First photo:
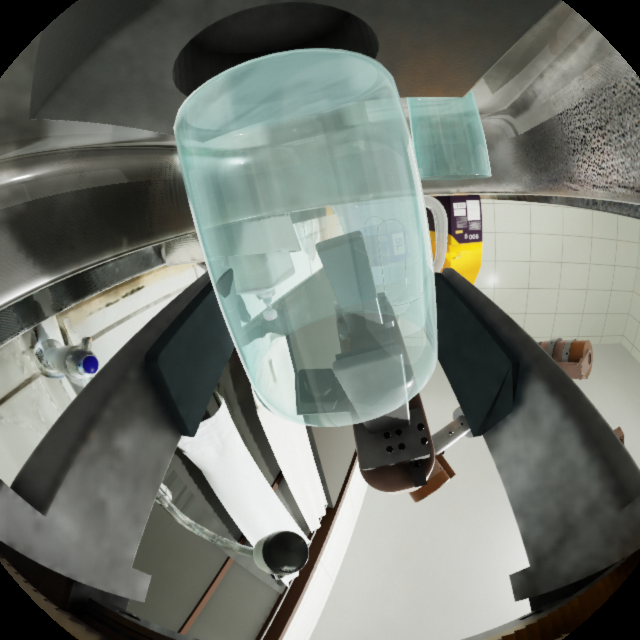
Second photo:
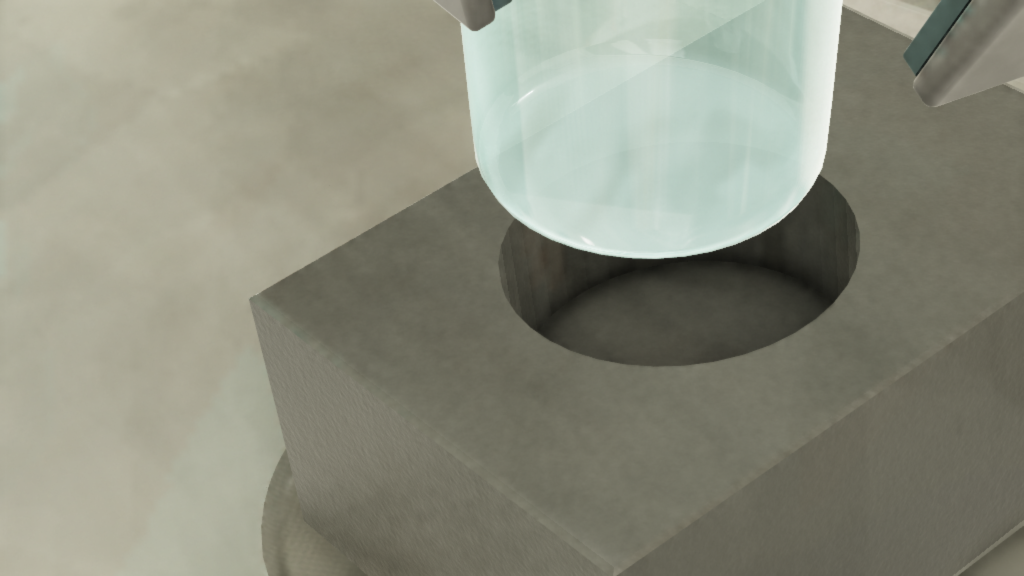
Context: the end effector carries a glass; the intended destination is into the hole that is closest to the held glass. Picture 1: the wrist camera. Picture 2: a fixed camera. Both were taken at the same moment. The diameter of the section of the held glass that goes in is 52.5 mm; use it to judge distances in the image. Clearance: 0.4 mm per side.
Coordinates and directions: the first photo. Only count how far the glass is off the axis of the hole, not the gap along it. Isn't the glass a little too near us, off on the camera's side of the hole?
Yes
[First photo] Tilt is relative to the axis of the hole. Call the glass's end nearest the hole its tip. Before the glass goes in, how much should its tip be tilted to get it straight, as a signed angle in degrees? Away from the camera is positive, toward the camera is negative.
+4°
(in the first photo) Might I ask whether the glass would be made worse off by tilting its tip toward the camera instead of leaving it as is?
Yes
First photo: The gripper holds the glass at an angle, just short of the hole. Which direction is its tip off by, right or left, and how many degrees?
Left, 4 degrees
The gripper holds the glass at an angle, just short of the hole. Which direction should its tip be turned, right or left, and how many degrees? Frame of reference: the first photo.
Right, 4 degrees
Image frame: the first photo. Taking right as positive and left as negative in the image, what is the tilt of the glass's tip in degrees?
-4°
